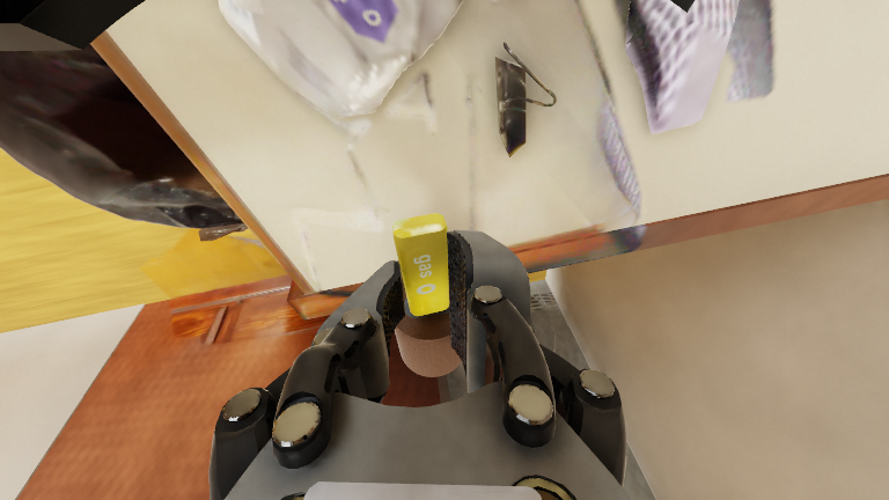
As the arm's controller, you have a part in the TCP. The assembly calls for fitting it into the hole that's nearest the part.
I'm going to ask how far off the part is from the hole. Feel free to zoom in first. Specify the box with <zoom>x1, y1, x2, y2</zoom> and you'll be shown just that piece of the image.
<zoom>340, 190, 510, 360</zoom>
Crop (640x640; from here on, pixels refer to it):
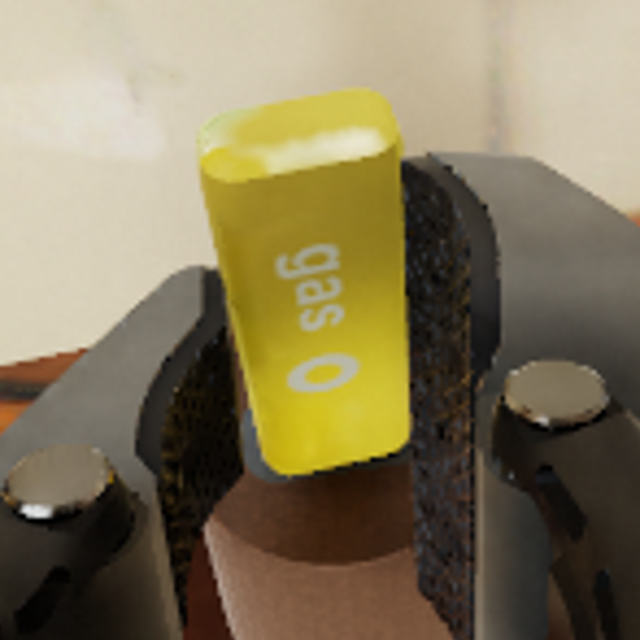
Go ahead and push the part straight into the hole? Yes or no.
No. Swing the part's tail end 4° farther from the camera, pivoting on its leading end. Twist it 4° clockwise, as seen from its tail end. Shift the part 2.6 mm farther from the camera. Then guide it straight in.
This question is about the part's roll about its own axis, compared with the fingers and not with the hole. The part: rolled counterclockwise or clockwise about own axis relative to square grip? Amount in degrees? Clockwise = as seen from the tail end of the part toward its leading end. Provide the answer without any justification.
counterclockwise, 10°
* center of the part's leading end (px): (335, 436)
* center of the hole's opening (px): (336, 427)
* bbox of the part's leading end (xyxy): [263, 396, 408, 478]
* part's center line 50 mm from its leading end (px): (306, 201)
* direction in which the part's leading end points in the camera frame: [0.03, 0.65, 0.76]
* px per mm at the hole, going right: 6.9
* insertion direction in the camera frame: [0.01, 0.70, 0.71]
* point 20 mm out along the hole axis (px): (329, 341)
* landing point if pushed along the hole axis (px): (336, 443)
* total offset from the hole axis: 2.6 mm
